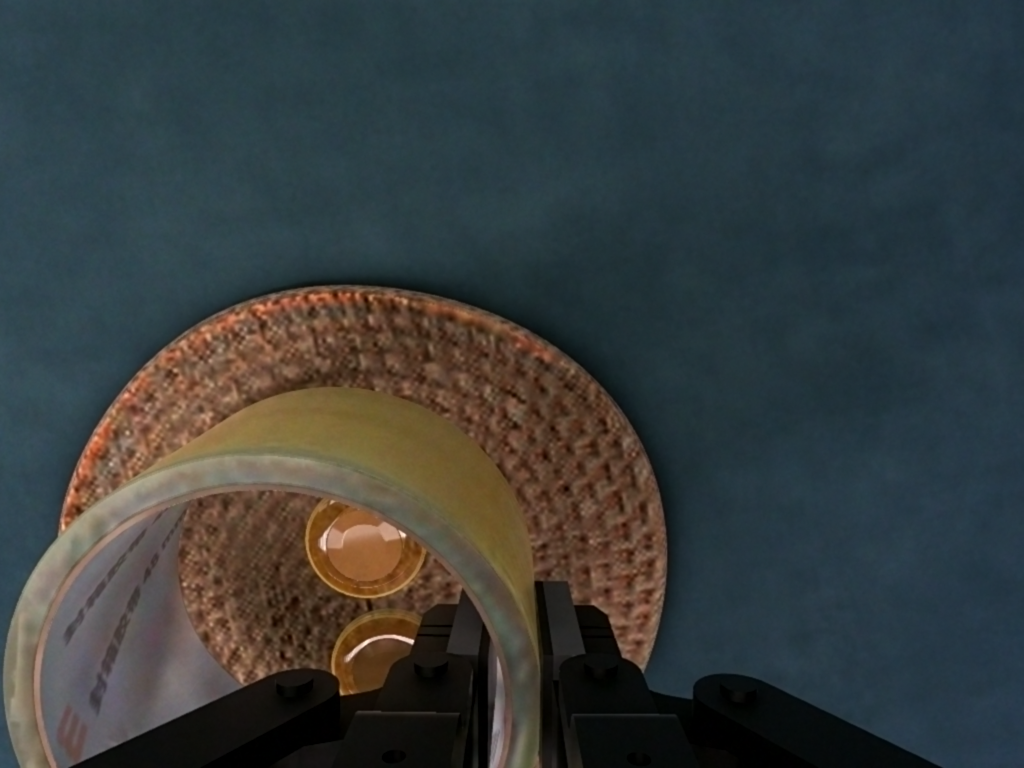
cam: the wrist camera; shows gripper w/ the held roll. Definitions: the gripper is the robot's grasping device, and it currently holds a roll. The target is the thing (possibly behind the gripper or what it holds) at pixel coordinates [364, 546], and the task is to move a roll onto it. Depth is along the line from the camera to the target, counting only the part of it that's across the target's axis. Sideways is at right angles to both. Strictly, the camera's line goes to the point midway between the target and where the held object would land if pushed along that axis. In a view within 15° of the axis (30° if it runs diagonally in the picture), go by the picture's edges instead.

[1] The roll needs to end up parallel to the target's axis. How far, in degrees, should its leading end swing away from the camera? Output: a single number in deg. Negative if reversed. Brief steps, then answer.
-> If it were straight, the roll would be seen about 27° from end-on
It's seen about 28° from end-on
Its rear end leans 28 - 27 = 1° farther from the camera, so its leading end points closer to the camera
Answer: +1

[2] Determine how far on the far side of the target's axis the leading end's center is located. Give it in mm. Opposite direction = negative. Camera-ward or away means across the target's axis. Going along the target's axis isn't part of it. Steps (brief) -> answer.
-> Leading end at [343, 573], target at [364, 546]
Gap along the axis ≈ 9.1 mm
Pushed straight on, it lands at [350, 557]
Its miss has a component of 15.4 px farther from the camera
Scale that way ≈ 3.83 px/mm
Offset = 15.4 / 3.83 = 4.0 mm
Answer: +4.0

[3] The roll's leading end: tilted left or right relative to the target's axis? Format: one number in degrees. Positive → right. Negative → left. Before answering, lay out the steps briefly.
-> Leading end at [343, 573]
30 mm back along its center line: [309, 640]
If it were straight, that would be at [312, 638]
The difference has a component of 2.1 px left
At about 5.14 px/mm, that's 2.1 / 5.14 = 0.4 mm
Its rear end leans asin(0.4 / 30) = 1° that way, so its leading end points right
Answer: +1

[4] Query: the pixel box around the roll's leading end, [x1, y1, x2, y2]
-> [151, 387, 531, 741]

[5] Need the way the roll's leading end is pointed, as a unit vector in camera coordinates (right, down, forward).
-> [0.00, -0.19, 0.98]

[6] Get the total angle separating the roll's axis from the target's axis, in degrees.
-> 1 deg
